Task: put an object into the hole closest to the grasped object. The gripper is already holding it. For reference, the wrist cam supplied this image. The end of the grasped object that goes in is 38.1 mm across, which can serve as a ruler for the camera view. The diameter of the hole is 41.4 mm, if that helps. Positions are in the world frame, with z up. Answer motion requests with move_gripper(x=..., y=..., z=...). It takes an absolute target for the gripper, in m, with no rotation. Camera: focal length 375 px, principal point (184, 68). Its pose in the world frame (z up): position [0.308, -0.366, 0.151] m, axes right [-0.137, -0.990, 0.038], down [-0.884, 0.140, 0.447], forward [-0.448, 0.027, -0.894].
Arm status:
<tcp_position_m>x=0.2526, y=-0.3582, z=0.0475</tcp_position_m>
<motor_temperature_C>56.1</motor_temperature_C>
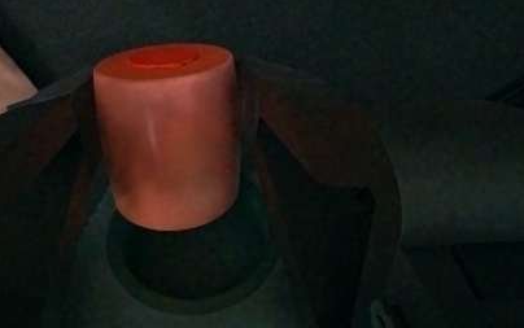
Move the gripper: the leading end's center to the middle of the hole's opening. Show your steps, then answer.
Now at x=0.2526, y=-0.3582, z=0.0475
Move by x=-0.0060, y=-0.0034, z=0.0084
x: 0.2526 - 0.0060 = 0.2466
y: -0.3582 - 0.0034 = -0.3616
z: 0.0475 + 0.0084 = 0.0559
=> move_gripper(x=0.2466, y=-0.3616, z=0.0559)

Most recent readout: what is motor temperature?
56.1 C
